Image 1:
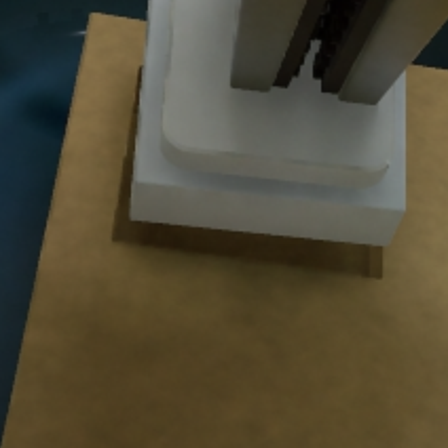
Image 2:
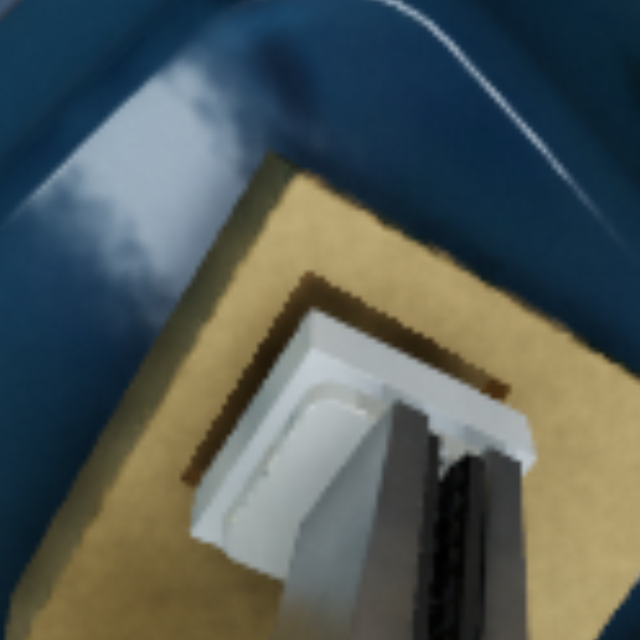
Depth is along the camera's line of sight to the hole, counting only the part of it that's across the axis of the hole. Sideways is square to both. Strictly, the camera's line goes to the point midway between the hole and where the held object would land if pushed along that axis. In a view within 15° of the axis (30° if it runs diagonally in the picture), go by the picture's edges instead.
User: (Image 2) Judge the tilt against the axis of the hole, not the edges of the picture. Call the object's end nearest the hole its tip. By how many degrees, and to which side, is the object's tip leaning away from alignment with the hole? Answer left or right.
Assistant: 14 degrees, right
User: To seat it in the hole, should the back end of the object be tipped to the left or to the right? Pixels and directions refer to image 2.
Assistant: right
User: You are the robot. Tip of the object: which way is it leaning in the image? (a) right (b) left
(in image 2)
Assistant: a
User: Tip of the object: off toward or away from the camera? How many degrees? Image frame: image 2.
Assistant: Toward, 10°
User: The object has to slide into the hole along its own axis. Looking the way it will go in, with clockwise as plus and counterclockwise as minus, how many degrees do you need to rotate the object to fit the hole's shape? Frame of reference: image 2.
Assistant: +3°
